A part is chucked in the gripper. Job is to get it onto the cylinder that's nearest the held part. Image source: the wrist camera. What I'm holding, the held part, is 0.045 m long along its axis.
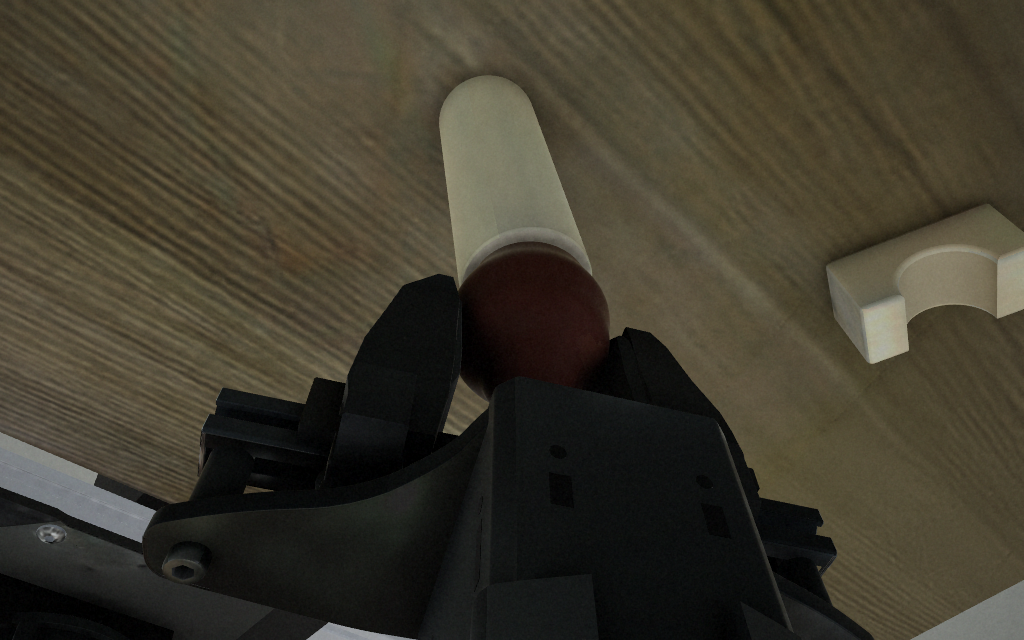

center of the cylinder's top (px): (527, 287)
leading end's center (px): (529, 290)
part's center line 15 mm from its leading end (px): (530, 336)
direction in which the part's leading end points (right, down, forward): [0.01, -0.63, 0.78]
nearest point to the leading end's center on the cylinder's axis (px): (529, 297)
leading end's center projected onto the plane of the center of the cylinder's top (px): (527, 281)
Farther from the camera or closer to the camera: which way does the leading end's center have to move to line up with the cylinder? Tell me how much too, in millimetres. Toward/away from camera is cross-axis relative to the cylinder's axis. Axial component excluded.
1.7 mm farther
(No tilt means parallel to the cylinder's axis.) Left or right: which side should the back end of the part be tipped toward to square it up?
Right
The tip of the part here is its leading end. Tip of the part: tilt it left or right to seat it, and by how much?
Left by 8°
